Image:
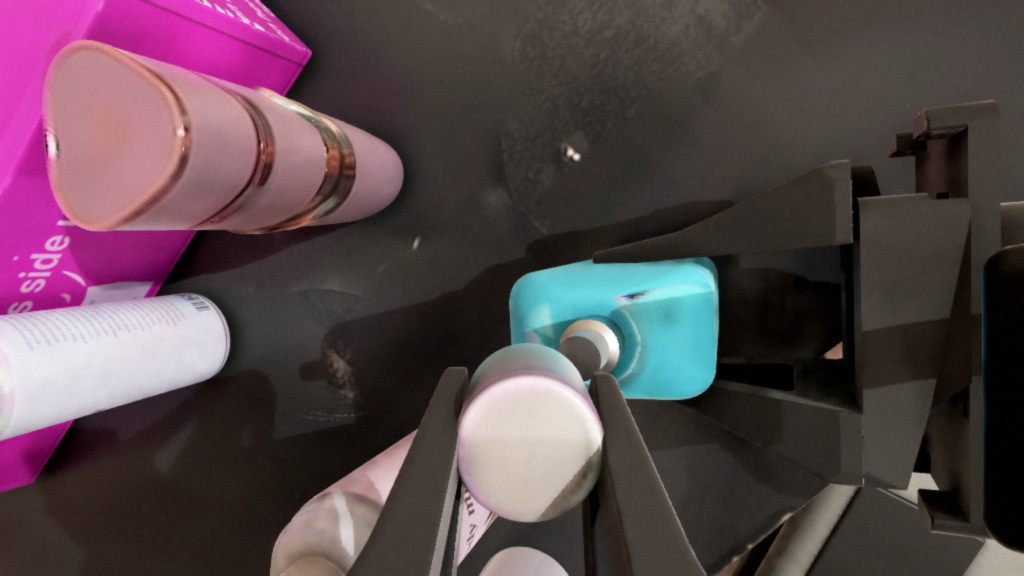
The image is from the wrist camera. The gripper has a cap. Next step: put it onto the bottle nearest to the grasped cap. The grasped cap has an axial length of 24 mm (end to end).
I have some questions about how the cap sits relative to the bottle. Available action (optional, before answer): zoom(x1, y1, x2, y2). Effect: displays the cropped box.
zoom(410, 220, 710, 520)
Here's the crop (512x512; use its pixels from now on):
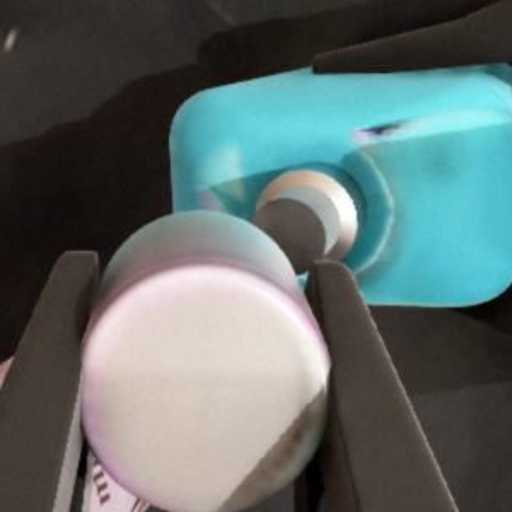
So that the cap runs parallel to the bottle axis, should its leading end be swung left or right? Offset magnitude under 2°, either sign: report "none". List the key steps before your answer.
Leading end at (199, 312)
20 mm back along its center line: (202, 377)
If it were straight, that would be at (129, 374)
The difference has a component of 70.3 px right
At about 11.26 px/mm, that's 70.3 / 11.26 = 6.2 mm
Its back end leans asin(6.2 / 20) = 18° that way, so its leading end points left
Answer: right
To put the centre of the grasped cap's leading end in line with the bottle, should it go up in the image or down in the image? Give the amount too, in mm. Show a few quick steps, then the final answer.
Leading end at (199, 312), bottle at (286, 237)
Gap along the axis ≈ 25.8 mm
Pushed straight on, it lands at (260, 257)
Its miss has a component of 21.7 px down in the image
Scale that way ≈ 7.85 px/mm
Offset = 21.7 / 7.85 = 2.8 mm
Answer: 2.8 mm up
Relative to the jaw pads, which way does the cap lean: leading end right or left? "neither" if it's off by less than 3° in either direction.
neither
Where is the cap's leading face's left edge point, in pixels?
(96, 311)
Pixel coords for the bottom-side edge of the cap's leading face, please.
(199, 412)
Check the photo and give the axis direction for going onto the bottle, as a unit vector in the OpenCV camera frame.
[0.32, -0.09, 0.94]
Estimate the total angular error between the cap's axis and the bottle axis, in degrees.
18
